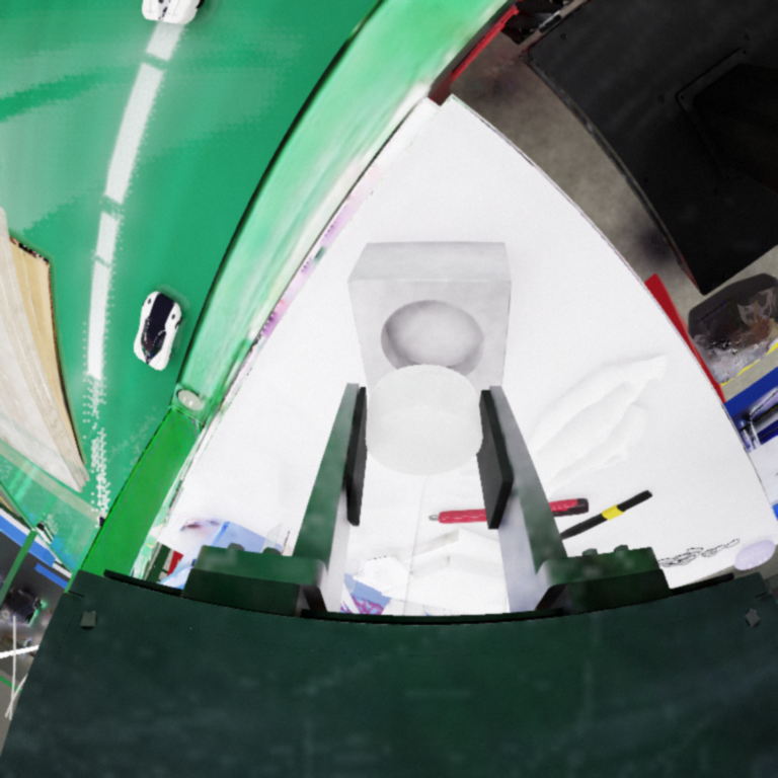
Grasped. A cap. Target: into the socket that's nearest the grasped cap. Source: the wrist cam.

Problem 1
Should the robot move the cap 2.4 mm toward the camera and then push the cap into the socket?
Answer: No. Tilt the cap's tail end 8 degrees left, pivoting on its leading end. Then make that move, and slide it straight in.

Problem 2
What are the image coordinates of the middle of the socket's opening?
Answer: (432, 344)

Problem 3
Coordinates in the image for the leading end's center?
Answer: (423, 403)

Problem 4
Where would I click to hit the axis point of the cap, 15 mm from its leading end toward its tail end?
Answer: (424, 437)

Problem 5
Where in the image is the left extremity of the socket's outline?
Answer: (380, 337)

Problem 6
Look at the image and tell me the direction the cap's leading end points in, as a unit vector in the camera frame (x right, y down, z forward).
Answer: [0.03, -0.72, 0.69]

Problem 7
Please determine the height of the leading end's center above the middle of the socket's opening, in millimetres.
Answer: 31.1 mm

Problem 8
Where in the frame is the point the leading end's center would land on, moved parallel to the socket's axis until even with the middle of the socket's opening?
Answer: (431, 349)

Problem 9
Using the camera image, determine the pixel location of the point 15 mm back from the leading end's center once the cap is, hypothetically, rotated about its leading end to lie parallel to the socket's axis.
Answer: (417, 436)
